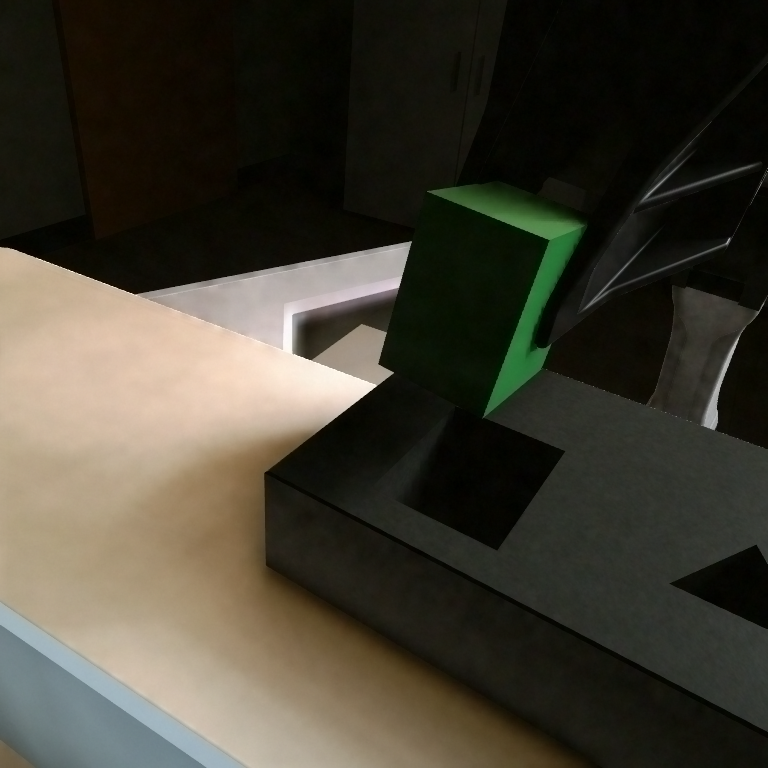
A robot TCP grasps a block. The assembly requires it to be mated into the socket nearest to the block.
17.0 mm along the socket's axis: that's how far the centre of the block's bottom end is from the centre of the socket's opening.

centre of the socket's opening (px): (473, 468)
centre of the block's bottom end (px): (464, 367)
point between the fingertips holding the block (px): (490, 302)
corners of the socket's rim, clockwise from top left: (370, 487), (455, 406), (565, 451), (497, 550)
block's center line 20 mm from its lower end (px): (491, 289)
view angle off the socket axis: 51.6°
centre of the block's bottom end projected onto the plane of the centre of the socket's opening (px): (454, 425)

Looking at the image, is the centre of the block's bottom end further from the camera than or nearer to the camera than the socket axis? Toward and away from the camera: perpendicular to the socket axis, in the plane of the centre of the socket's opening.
further

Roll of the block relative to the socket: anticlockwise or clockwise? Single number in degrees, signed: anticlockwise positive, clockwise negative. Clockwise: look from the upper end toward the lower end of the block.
-0.6

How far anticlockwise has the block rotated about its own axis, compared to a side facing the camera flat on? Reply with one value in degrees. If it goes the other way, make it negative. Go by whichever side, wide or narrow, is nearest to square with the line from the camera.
-18.1

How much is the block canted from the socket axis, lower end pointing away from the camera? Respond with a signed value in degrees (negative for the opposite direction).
-5.1

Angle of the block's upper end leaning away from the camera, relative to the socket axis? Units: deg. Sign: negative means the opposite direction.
5.1

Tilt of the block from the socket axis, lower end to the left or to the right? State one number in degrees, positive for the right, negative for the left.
-8.2

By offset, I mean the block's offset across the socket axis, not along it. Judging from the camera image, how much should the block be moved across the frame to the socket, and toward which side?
6 mm toward the right
